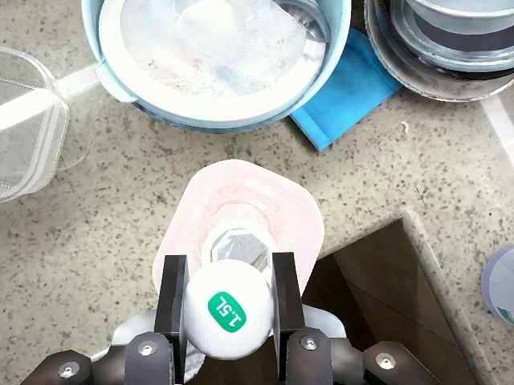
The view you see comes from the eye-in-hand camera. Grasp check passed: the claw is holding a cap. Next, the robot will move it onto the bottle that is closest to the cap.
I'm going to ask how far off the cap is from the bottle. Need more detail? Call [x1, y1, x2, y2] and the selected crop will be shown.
[120, 165, 340, 385]
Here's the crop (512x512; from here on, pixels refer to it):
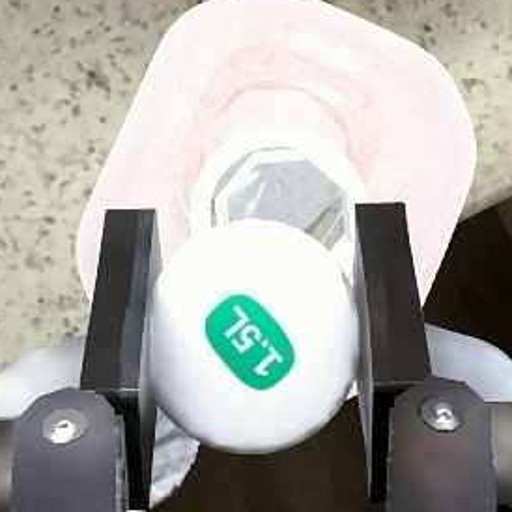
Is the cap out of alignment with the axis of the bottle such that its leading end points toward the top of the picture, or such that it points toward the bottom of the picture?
Down
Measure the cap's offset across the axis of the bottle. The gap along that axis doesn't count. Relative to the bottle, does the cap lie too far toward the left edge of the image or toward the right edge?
It lies too far toward the left edge.
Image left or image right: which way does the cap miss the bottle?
Image left
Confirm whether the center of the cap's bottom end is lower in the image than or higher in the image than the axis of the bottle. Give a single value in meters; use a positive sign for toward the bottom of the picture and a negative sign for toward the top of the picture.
0.0132
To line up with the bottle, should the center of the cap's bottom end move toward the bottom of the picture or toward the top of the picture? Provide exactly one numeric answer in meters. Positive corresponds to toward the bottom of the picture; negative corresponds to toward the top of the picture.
-0.0132
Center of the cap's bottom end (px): (253, 323)
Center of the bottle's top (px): (287, 222)
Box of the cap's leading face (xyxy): [149, 219, 357, 428]
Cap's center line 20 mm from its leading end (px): (251, 343)
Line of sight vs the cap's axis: 8°
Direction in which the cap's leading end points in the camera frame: [-0.04, 0.08, 1.00]
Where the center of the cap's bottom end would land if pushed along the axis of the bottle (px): (255, 301)
